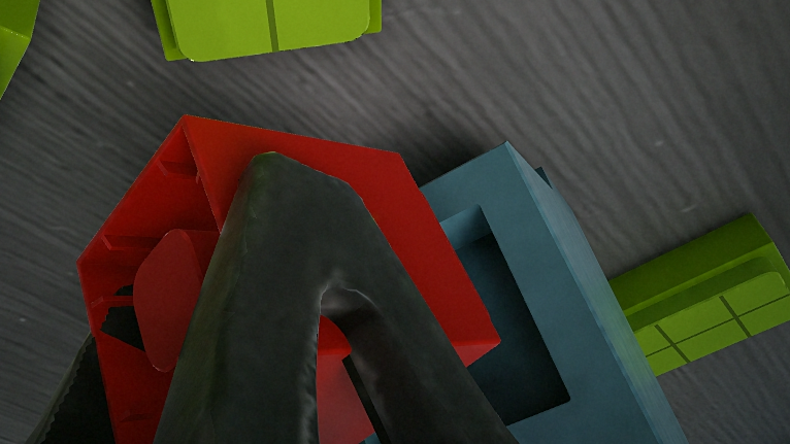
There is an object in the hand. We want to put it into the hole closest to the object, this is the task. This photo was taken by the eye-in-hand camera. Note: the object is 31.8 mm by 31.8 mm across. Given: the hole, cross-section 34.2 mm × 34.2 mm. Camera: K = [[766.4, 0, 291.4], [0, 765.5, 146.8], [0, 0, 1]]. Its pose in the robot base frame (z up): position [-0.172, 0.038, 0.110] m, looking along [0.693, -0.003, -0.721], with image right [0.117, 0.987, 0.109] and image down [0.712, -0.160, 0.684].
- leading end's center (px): [398, 299]
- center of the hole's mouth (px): [428, 337]
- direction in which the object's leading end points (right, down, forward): [0.76, 0.13, 0.64]
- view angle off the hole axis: 22 degrees
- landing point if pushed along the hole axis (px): [430, 310]
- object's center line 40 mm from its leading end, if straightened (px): [257, 249]

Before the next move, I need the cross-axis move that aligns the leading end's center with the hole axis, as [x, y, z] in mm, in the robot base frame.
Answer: [2.1, -1.2, 3.8]

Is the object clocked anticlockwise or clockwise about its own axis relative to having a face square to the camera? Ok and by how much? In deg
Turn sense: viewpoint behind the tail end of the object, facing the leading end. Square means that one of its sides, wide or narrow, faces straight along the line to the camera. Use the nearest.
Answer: anticlockwise, 31 degrees

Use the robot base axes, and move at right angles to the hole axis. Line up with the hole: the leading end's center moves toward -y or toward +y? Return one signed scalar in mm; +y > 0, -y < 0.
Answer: -1.2

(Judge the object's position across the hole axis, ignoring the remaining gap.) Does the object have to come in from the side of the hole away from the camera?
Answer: Yes

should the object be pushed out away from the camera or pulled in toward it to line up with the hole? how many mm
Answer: pulled in toward the camera, 1.0 mm

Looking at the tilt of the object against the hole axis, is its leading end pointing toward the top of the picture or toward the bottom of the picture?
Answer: up

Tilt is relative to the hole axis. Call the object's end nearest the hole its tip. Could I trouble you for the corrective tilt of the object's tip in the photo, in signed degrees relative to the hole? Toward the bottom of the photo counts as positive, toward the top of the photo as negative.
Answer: +12°

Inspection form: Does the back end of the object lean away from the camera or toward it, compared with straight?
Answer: The back end leans 16° away from the camera.

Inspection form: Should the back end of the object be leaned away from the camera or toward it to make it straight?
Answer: The back end should be leaned 16° toward the camera.

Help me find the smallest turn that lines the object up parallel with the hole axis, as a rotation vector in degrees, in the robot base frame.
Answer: [-6, -3, -19]

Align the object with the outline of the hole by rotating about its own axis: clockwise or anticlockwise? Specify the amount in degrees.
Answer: clockwise, 6 degrees

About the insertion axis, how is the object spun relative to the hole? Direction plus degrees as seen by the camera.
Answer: CCW 6°
